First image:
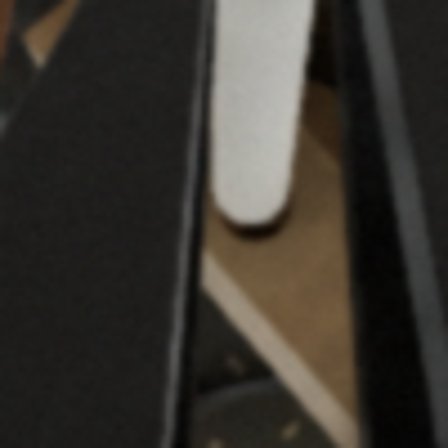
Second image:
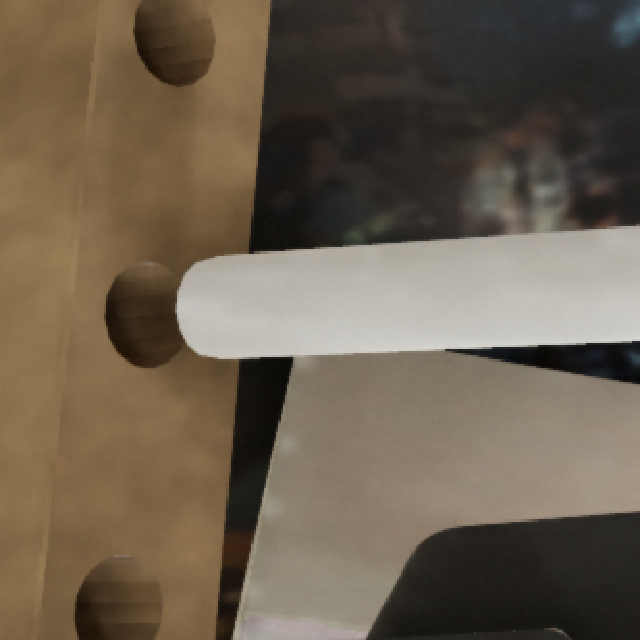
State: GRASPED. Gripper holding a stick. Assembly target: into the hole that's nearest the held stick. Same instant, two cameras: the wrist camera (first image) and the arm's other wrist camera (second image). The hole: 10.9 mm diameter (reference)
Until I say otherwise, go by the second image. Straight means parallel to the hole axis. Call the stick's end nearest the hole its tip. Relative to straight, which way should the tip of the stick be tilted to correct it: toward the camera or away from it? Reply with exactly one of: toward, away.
away

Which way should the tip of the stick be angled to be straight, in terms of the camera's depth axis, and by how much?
Away from the camera, 4°
